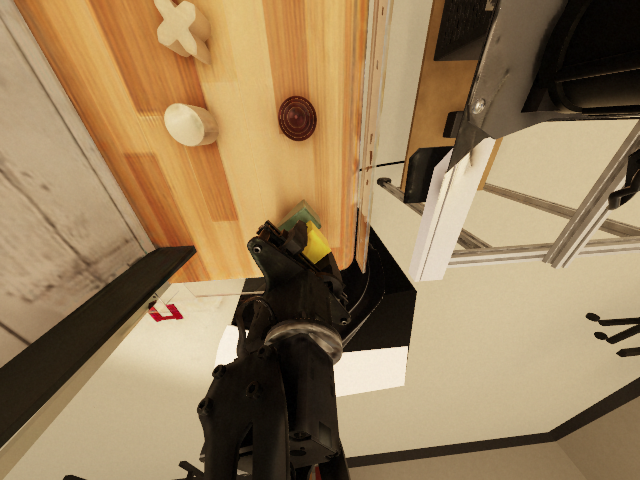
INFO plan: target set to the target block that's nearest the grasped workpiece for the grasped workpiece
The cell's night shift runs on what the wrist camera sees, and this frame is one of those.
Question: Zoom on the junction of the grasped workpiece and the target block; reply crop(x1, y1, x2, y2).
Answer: crop(220, 150, 380, 310)
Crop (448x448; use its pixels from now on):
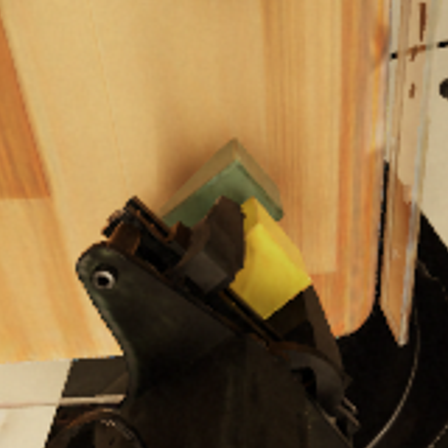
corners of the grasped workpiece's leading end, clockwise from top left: (192, 242), (252, 194), (299, 250), (241, 294)
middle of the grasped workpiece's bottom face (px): (247, 246)
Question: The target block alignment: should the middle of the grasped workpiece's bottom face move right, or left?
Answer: left
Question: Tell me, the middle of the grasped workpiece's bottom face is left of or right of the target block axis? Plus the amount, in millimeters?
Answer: right, 18.3 mm
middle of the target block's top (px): (199, 237)
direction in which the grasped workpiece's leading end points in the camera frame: [-0.15, -0.39, 0.91]
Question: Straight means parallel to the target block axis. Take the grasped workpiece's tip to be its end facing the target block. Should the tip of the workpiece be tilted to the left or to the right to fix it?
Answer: The tip should be tilted to the right.
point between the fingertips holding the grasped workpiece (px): (251, 258)
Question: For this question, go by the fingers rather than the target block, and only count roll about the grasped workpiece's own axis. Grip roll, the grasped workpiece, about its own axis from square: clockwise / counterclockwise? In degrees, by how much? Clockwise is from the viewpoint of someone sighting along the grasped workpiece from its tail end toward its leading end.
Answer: clockwise, 2°
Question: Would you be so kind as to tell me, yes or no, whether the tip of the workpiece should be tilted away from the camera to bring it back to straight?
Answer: No
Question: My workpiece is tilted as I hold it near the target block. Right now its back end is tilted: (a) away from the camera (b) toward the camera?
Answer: b
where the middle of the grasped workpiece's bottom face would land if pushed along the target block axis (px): (246, 241)
